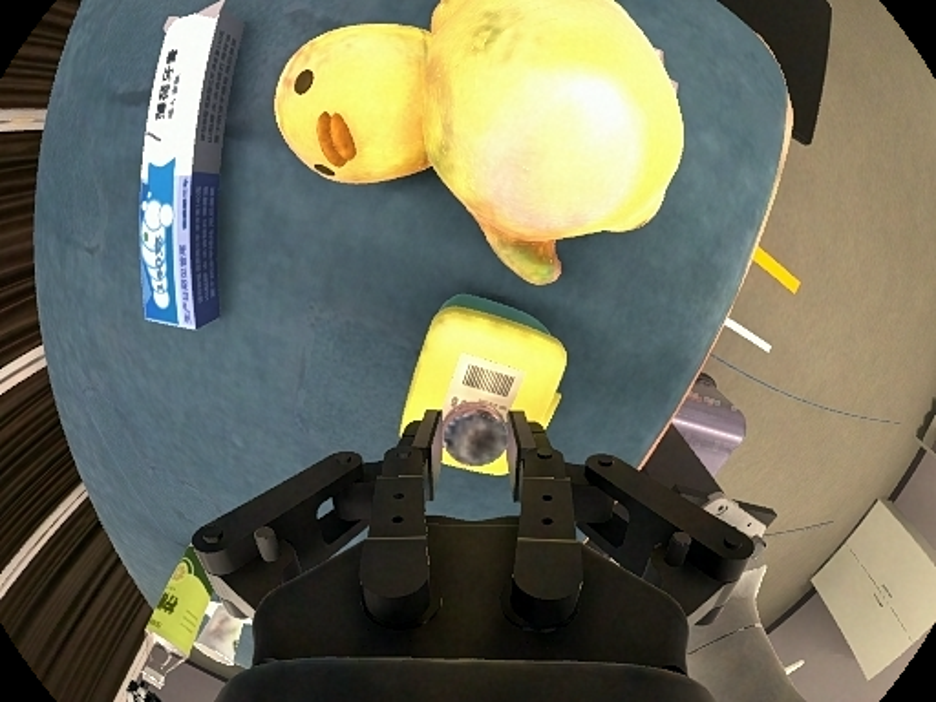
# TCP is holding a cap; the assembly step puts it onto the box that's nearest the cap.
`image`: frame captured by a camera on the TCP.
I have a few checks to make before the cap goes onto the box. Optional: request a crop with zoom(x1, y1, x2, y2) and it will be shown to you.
zoom(340, 240, 670, 570)
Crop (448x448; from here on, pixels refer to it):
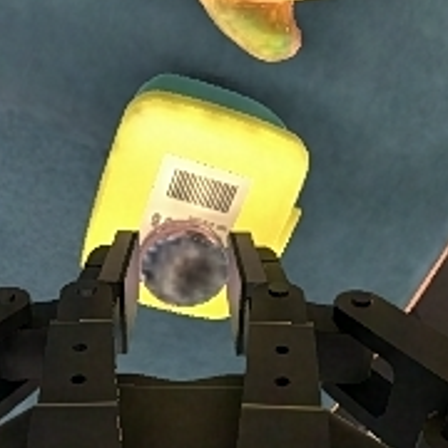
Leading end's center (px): (183, 258)
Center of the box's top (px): (189, 228)
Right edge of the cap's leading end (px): (227, 258)
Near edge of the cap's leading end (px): (182, 218)
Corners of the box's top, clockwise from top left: (141, 117), (300, 166), (228, 316), (90, 280)
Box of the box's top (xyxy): [90, 117, 300, 316]
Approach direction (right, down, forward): [0.01, -0.38, 0.92]
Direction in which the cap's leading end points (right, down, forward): [0.03, -0.30, 0.95]
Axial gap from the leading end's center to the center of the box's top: 29 mm
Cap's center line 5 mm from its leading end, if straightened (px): (183, 267)
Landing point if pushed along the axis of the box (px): (182, 213)
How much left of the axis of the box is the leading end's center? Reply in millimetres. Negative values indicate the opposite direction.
2
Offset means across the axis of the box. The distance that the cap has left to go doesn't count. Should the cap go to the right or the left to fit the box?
It should go to the right.
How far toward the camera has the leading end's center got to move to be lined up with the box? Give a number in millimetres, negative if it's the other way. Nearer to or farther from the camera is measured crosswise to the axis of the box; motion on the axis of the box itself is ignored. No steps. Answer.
-6
